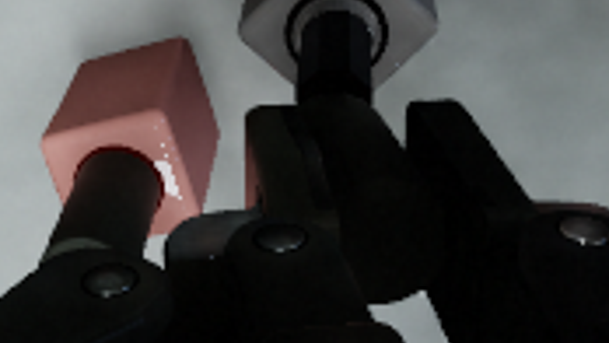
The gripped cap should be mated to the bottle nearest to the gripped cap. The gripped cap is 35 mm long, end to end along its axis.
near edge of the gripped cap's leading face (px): (332, 92)
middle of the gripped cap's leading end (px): (331, 147)
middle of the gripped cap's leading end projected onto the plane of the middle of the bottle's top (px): (332, 105)
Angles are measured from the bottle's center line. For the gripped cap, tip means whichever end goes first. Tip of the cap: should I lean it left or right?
Right.
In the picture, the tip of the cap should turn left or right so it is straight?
right
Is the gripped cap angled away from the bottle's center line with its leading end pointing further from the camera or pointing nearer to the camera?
further
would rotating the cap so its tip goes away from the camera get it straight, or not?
no
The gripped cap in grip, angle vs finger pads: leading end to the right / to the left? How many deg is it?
0°
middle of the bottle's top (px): (333, 105)
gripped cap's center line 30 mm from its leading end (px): (373, 228)
